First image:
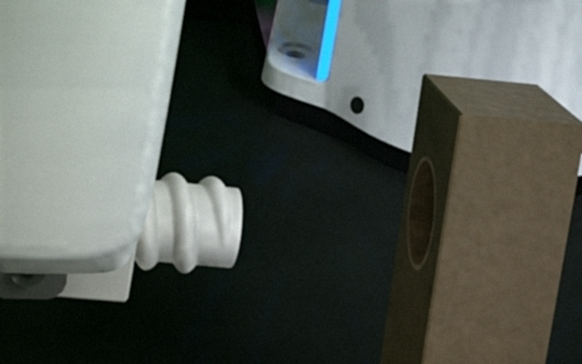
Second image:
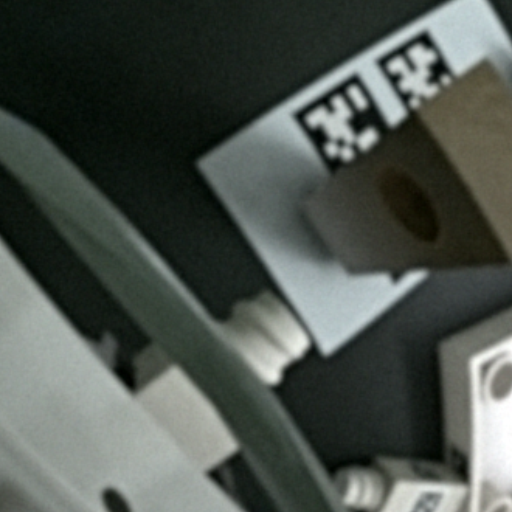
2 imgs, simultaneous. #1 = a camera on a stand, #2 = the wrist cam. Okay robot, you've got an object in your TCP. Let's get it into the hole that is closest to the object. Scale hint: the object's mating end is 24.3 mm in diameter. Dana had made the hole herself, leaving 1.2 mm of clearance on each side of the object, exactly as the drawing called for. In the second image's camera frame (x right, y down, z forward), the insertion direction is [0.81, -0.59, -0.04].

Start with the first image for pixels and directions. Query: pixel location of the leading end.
(234, 228)
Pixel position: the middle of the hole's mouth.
(421, 213)
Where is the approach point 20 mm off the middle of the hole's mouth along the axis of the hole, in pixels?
(343, 206)
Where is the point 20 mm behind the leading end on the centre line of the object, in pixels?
(154, 220)
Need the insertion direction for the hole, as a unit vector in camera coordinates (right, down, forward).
[0.98, 0.08, 0.16]
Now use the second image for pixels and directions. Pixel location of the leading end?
(287, 317)
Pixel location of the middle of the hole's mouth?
(408, 205)
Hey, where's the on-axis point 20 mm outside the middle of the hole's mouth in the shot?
(358, 244)
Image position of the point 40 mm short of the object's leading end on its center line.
(177, 404)
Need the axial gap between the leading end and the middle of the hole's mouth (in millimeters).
48 mm
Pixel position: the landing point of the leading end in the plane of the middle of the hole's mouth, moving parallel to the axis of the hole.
(408, 222)
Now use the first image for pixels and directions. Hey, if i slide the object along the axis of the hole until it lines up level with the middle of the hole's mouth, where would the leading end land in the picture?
(421, 242)
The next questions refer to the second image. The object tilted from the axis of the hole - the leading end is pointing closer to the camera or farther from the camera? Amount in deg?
Farther, 1°
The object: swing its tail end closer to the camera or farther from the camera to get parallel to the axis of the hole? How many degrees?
Farther, 1°
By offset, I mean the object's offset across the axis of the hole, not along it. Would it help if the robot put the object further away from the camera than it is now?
No
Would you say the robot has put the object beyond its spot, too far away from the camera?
Yes
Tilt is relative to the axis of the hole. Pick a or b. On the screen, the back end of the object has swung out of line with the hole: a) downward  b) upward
a
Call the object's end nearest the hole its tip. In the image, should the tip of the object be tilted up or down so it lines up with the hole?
down
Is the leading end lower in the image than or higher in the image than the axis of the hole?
Lower
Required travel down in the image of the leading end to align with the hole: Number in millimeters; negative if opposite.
-4
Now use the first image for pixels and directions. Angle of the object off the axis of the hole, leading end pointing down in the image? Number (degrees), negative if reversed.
1
